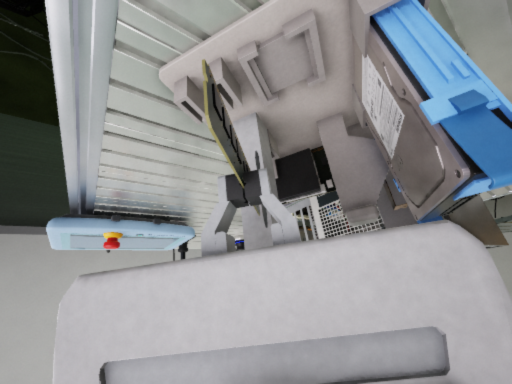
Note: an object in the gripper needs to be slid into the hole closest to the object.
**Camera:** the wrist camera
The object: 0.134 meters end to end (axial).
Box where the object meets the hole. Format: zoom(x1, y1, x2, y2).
zoom(150, 110, 300, 260)
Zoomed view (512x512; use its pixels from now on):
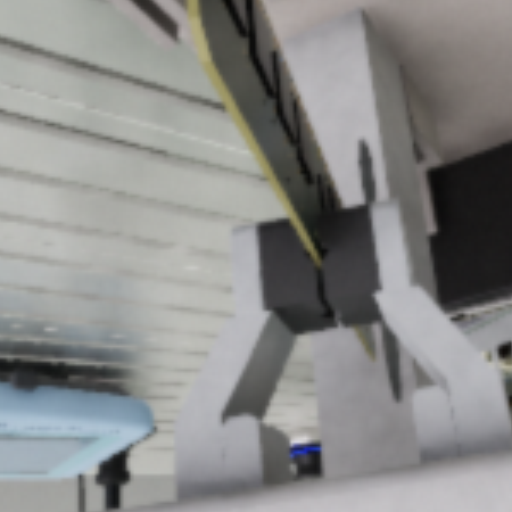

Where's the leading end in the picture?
(368, 308)

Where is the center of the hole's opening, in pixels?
(390, 343)

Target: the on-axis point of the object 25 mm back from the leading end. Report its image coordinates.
(353, 277)

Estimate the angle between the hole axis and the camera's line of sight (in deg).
26.9

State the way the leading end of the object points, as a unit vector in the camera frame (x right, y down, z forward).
[0.15, 0.34, 0.93]

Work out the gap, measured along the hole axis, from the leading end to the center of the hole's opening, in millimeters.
7.5

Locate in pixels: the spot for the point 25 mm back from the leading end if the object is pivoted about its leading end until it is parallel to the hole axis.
(326, 279)

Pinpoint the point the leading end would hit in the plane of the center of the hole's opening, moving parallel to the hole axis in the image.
(379, 316)

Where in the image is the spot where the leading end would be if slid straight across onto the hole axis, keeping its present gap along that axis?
(379, 336)

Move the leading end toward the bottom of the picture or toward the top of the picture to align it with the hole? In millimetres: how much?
8.3 mm down

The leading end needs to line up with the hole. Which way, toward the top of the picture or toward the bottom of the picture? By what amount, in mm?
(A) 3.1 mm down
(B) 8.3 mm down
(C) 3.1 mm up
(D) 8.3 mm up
B

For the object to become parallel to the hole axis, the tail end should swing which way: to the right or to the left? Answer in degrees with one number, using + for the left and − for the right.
16.1

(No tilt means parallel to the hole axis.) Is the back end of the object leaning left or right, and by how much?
Right, 16.1°
